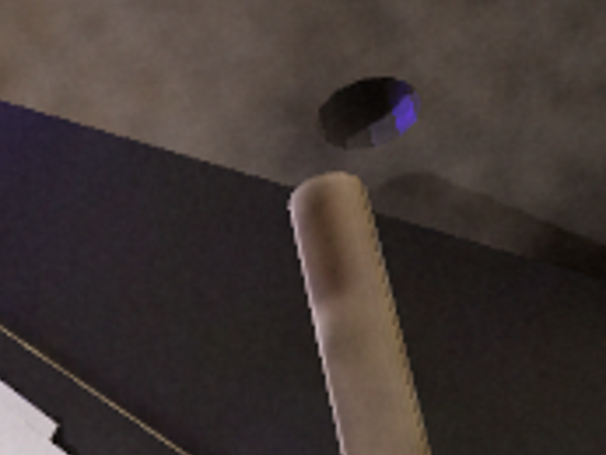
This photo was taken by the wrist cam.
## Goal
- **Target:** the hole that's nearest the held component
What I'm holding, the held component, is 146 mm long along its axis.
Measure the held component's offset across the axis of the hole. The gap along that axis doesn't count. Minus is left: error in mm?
-6.0 mm
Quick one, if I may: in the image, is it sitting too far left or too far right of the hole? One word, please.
left
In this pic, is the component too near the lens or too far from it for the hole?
Too far
